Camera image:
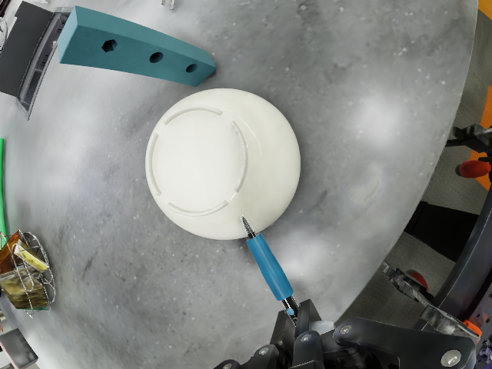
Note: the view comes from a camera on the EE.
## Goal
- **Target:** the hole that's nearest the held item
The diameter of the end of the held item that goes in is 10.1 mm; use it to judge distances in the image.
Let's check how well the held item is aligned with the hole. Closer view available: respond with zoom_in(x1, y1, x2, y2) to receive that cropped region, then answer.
zoom_in(30, 30, 320, 320)
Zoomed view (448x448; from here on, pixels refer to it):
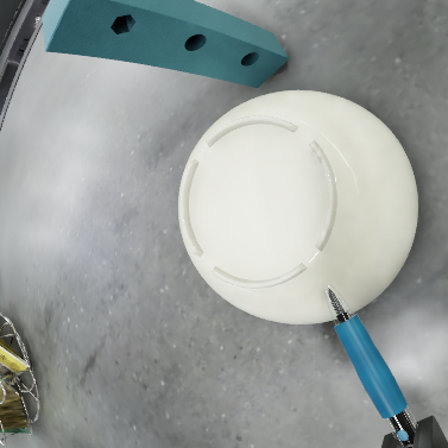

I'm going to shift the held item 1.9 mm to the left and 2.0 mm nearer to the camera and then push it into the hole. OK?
Not yet. Tilt the held item's rear end 4° further from the camera, pivoting on its leading end. Then make that move, and push it straight in.
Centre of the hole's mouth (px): (195, 42)
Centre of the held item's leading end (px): (326, 285)
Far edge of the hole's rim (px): (198, 49)
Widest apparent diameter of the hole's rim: 23 px
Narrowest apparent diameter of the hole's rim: 15 px
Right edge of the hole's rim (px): (205, 37)
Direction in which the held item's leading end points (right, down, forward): [-0.47, -0.87, 0.16]
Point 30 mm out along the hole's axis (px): (217, 88)
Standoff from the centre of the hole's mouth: 123.7 mm
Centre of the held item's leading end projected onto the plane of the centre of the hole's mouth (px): (200, 43)
